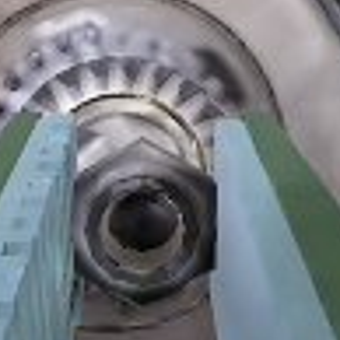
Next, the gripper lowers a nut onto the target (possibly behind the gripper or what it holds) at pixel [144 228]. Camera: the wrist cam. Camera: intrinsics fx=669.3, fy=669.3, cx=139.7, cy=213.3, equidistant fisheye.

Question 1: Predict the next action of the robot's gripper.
Tilt the nut's back end 7° right, pivoting on its leading end. Move the nut 0.20 cm toward the bottom of the picture. Then guide it straight on.
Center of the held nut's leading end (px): (142, 215)
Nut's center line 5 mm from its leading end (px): (142, 224)
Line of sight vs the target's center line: 15°
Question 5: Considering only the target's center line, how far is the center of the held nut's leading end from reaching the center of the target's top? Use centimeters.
Unclear when looking along the axis: roughly 0.00 to 0.70 cm. A look from the side would help.
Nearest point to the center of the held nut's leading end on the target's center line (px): (145, 231)
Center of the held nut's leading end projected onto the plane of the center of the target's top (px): (141, 212)
